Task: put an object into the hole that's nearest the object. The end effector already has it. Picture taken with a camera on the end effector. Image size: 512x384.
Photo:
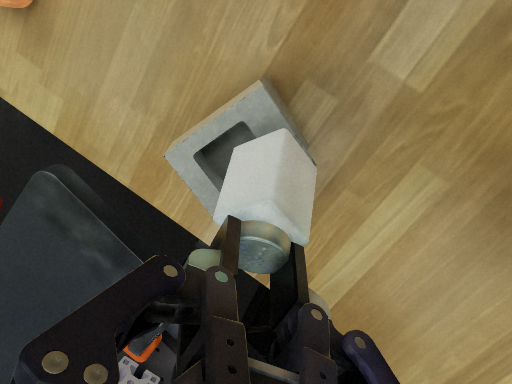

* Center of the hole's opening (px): (235, 163)
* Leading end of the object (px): (275, 157)
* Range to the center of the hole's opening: 25.4 cm
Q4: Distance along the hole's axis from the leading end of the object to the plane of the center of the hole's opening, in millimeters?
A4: Unclear from nearly end-on: roughly 9 to 35 mm. A side view would settle it.
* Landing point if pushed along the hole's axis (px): (273, 150)
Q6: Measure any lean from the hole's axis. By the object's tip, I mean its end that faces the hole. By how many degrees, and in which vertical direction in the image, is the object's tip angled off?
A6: 31° up
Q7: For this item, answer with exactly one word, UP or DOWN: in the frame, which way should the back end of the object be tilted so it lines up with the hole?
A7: UP
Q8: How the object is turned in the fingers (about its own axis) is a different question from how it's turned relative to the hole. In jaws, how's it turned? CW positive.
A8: +30°
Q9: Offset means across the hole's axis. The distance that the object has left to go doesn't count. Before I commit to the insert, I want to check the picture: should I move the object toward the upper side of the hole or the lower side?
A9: Move it toward the lower side in the picture.
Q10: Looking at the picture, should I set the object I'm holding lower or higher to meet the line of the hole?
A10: lower
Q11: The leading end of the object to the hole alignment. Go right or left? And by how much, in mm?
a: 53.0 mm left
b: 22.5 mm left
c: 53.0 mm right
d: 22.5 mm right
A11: b
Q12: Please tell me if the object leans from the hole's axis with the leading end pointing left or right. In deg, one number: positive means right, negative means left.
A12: +12
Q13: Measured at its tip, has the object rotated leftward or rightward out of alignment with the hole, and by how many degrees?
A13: Rightward, 12°
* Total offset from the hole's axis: 23.8 mm
